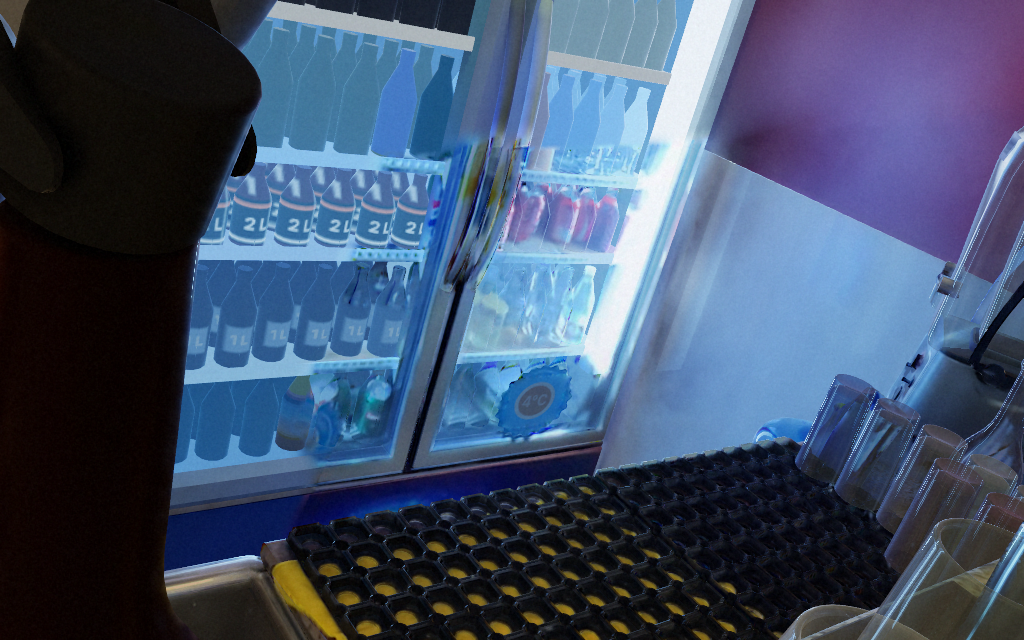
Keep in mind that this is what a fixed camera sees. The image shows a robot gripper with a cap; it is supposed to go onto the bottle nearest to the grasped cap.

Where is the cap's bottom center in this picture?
(105, 185)
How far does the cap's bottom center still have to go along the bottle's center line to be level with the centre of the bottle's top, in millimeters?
5 mm
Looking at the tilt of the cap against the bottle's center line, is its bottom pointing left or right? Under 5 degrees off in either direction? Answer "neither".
Left
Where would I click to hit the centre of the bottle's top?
(103, 217)
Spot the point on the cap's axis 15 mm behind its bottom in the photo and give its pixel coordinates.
(134, 99)
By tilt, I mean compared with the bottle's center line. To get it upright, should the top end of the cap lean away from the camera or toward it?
away
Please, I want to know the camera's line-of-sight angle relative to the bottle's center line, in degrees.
69
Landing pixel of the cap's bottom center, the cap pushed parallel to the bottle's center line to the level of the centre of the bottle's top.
(103, 215)
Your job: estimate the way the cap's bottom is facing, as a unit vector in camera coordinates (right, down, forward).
[-0.48, 0.72, 0.50]
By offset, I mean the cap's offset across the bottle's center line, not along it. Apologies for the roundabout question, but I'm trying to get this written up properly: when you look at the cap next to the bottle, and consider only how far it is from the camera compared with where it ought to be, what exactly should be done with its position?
Move it closer to the camera
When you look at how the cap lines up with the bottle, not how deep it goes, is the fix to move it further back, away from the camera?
No
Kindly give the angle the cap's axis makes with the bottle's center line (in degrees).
18
